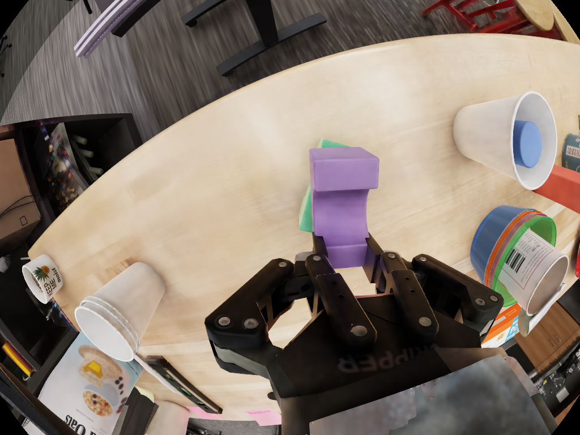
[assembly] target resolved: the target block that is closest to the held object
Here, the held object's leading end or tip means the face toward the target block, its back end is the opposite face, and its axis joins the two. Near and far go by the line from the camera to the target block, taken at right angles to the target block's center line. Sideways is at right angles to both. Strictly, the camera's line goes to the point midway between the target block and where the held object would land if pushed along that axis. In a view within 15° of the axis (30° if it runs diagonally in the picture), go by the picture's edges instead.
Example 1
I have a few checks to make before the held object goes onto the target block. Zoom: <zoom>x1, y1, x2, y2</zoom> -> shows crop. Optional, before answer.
<zoom>200, 80, 410, 290</zoom>
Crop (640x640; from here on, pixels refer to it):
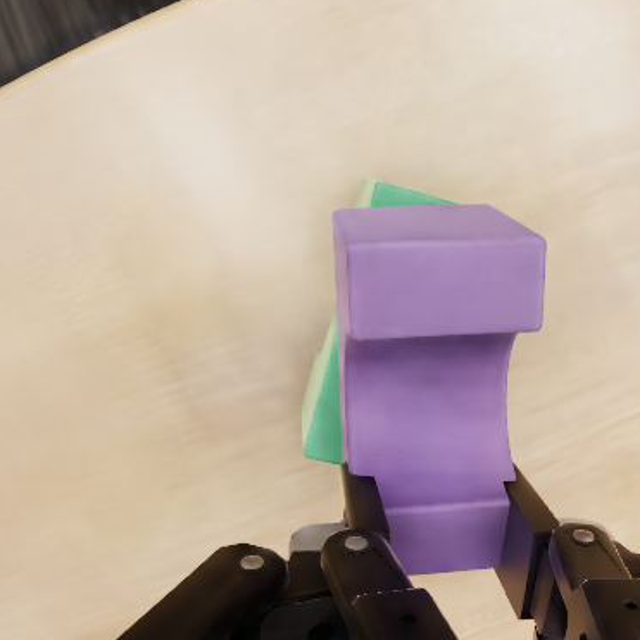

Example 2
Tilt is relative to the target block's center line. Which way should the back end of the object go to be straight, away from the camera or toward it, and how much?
Toward the camera, 4.9 degrees.

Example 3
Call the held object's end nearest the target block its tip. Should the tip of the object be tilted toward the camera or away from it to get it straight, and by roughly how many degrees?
Away from the camera, 4.9°

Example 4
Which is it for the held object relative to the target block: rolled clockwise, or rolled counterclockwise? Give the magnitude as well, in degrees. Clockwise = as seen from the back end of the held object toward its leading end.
17.5° counterclockwise

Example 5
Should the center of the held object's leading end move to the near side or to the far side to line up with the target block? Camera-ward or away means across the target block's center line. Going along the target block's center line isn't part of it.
Near side

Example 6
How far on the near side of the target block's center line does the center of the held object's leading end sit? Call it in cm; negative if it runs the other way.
-0.21

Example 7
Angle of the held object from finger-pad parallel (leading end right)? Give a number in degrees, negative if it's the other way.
-0.2

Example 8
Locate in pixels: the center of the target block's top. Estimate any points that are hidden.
(408, 343)

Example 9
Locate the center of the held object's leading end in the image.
(414, 356)

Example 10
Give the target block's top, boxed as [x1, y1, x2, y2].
[301, 179, 518, 488]

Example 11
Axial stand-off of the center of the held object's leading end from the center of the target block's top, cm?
0.49 cm

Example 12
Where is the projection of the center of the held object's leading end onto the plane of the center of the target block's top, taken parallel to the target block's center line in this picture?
(410, 350)
